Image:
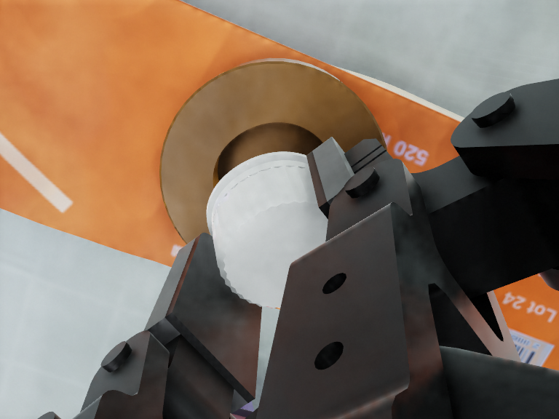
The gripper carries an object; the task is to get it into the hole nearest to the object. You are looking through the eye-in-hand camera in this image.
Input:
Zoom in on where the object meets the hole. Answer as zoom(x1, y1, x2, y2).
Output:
zoom(170, 70, 460, 360)
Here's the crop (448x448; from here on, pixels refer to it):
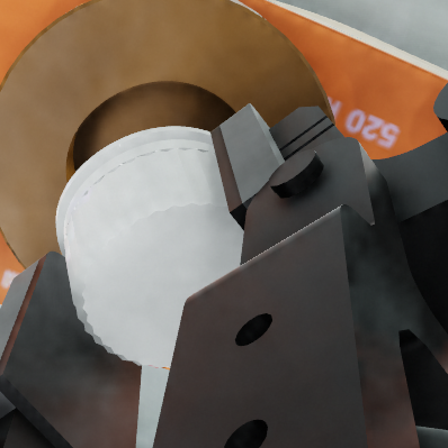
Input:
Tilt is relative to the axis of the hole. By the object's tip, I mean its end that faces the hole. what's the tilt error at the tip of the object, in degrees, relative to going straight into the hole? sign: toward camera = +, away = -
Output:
+11°
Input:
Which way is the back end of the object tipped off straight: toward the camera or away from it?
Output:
The back end is tipped away from the camera.
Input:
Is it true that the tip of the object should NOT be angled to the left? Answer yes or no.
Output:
yes
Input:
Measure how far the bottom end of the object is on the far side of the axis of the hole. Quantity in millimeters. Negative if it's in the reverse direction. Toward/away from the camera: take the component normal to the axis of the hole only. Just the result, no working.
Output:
0.2
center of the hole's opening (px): (161, 171)
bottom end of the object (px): (161, 218)
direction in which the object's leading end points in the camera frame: [-0.13, -0.49, 0.86]
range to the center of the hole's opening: 15.0 cm
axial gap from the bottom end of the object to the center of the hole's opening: 26.3 mm
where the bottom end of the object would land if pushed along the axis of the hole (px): (164, 172)
